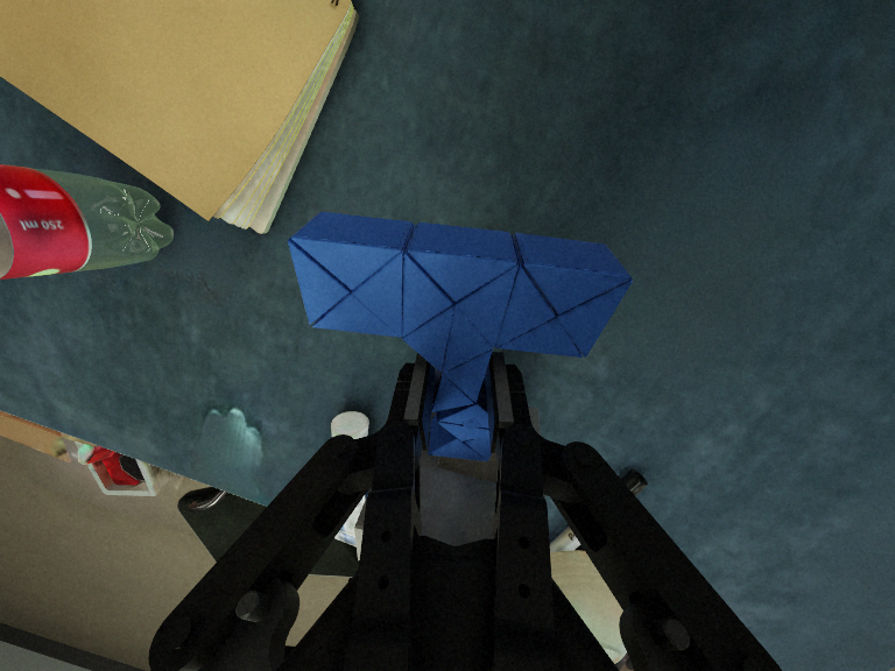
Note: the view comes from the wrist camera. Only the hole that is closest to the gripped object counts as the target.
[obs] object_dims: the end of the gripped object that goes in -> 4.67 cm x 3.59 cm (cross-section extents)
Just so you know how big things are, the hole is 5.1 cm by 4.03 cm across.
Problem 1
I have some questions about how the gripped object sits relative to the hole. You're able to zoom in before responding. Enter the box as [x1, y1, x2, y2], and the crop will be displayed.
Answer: [190, 150, 660, 620]
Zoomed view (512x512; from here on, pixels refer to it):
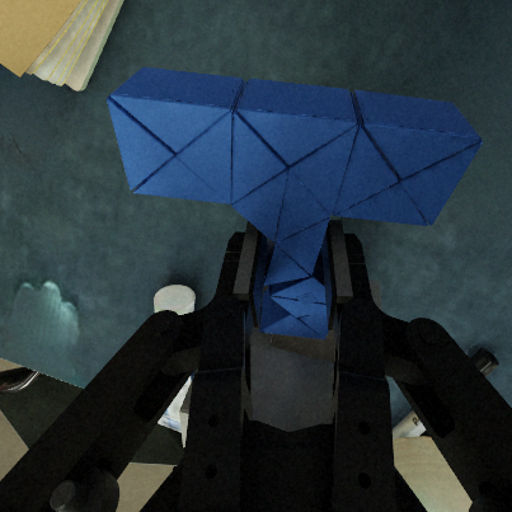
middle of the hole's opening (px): [314, 313]
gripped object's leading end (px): [295, 297]
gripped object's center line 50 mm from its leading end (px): [309, 235]
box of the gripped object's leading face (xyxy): [262, 260, 326, 341]
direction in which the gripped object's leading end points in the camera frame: [-0.09, 0.75, 0.66]
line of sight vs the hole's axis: 37 degrees
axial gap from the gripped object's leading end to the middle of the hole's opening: 7 mm
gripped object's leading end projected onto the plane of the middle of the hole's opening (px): [293, 304]
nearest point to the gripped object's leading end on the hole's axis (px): [316, 305]

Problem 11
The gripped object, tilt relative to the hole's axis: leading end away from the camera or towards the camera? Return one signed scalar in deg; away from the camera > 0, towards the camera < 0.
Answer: 6

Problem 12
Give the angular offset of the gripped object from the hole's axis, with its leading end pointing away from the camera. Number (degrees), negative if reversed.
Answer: 6

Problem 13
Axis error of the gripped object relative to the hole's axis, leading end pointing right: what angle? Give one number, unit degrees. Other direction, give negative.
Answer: 1

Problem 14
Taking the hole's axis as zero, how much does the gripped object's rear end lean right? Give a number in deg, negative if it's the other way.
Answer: -1

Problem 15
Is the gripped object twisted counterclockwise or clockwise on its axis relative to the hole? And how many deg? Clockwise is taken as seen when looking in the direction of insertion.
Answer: counterclockwise, 8 degrees

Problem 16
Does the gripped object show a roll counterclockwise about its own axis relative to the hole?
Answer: yes

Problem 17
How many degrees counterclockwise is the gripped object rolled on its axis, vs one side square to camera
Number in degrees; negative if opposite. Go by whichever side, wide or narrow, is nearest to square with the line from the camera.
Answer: 10
